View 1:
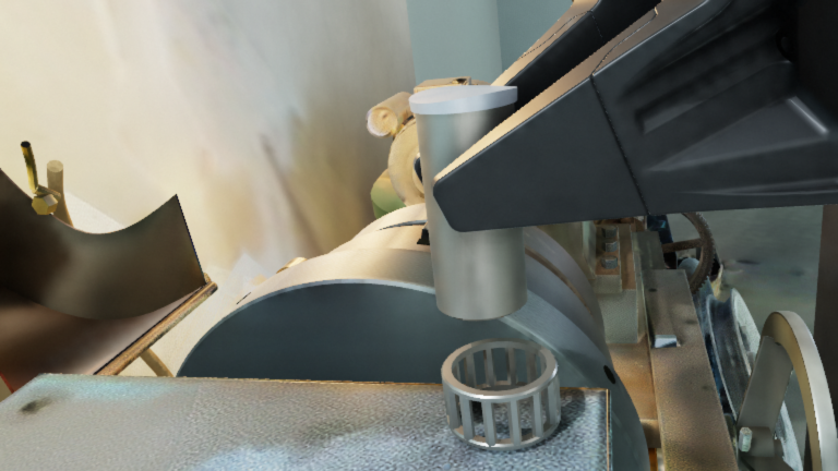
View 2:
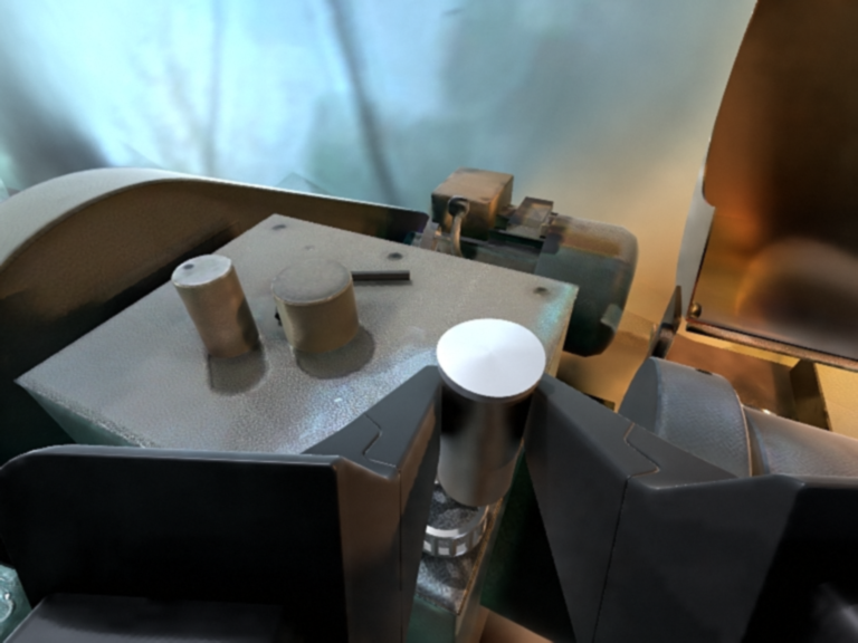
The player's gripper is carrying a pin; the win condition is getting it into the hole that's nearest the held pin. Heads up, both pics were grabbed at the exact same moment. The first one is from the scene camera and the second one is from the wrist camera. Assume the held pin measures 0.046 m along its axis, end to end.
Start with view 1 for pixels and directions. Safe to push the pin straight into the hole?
Not yet. Shift the pin 2.2 mm right and 7.4 mm to the near side. Then guide it straight in.
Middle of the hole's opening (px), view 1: [498, 364]
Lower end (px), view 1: [482, 302]
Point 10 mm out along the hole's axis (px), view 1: [494, 322]
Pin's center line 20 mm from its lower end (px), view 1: [474, 214]
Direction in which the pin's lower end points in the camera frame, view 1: [0.11, 0.94, 0.31]
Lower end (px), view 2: [474, 471]
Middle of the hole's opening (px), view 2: [445, 494]
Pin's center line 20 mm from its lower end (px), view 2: [480, 428]
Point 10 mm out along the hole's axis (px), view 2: [445, 475]
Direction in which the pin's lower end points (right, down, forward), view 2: [0.00, 0.75, 0.66]
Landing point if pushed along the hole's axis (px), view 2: [472, 493]
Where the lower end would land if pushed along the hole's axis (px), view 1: [486, 348]
